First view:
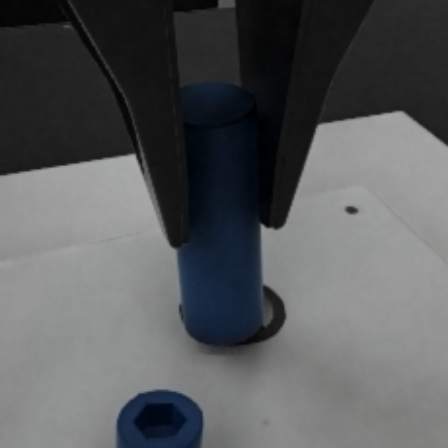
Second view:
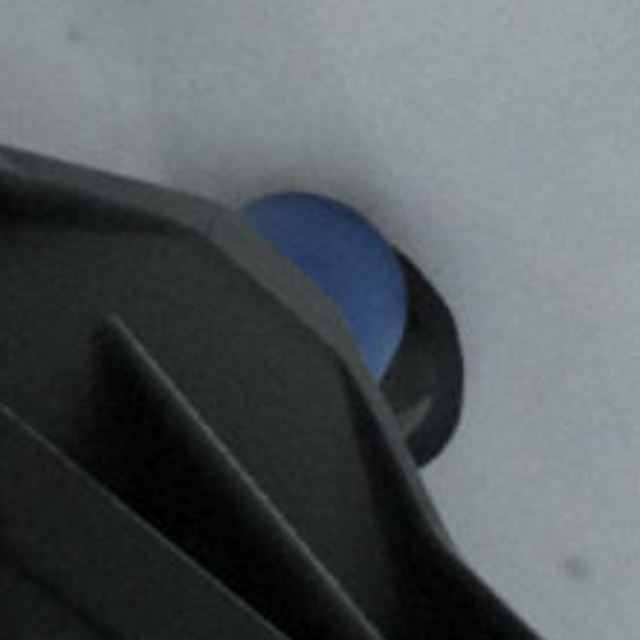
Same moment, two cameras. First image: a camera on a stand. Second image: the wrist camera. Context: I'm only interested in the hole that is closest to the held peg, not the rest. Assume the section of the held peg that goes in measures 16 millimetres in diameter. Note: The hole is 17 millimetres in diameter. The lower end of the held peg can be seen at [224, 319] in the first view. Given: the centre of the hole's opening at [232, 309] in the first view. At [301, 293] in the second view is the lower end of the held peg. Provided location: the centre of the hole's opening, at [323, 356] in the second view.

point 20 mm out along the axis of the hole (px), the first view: [240, 230]
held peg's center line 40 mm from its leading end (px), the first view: [212, 151]
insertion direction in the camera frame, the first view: [-0.15, 0.86, 0.49]
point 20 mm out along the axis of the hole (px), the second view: [243, 471]
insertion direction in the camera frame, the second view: [0.41, -0.20, 0.89]
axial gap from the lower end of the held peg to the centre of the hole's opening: 2.0 mm
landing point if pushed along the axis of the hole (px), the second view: [309, 283]
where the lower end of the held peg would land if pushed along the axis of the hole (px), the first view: [223, 327]

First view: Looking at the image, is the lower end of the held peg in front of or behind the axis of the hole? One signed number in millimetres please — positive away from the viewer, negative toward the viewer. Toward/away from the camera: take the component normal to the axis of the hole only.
-5.7

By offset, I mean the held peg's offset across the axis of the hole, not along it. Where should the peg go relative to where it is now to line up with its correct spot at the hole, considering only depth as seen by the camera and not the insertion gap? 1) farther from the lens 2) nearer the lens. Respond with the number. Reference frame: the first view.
1

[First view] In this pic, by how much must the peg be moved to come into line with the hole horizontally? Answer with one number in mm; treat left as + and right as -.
-1.5 mm

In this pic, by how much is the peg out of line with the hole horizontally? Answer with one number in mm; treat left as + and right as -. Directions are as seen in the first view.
+1.5 mm

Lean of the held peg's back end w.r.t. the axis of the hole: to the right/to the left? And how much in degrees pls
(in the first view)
left, 7 degrees

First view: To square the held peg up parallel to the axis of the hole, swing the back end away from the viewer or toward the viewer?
away

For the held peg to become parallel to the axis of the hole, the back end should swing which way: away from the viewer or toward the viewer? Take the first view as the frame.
away

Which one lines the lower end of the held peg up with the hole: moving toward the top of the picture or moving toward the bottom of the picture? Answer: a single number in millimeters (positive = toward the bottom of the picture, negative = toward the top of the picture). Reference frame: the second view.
5.8

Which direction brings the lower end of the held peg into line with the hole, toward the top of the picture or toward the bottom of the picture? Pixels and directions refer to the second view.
down

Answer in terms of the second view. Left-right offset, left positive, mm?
1.3 mm

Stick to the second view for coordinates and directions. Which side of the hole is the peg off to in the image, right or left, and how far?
Left, 1.3 mm
